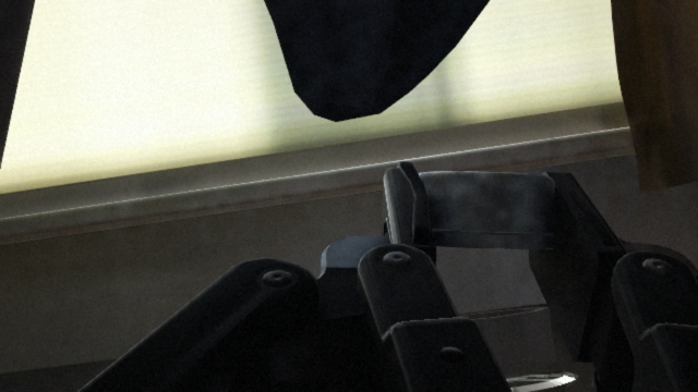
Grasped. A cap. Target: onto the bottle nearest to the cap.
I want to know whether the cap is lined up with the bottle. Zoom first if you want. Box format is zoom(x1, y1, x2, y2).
zoom(370, 122, 640, 392)
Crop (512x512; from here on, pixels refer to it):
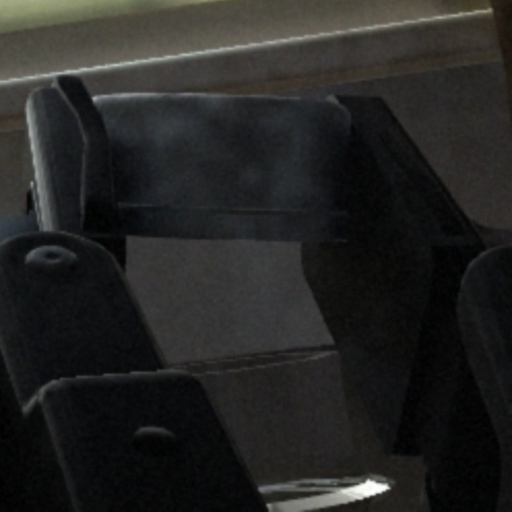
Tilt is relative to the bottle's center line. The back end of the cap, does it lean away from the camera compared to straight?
No
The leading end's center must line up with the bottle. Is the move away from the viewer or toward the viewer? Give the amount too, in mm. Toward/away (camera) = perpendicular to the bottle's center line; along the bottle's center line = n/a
Hard to tell from this view: somewhere between 7.0 mm toward and 9.0 mm away. A closer look or another angle would help.
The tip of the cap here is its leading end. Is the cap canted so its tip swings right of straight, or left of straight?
Left
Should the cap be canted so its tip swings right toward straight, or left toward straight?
Right
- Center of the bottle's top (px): (223, 365)
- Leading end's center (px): (209, 234)
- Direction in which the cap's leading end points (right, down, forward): [-0.03, 1.00, -0.02]
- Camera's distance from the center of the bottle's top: 16.5 cm
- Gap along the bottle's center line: 13.5 mm
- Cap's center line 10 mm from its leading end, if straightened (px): (196, 140)
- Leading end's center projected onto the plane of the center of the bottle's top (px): (228, 363)
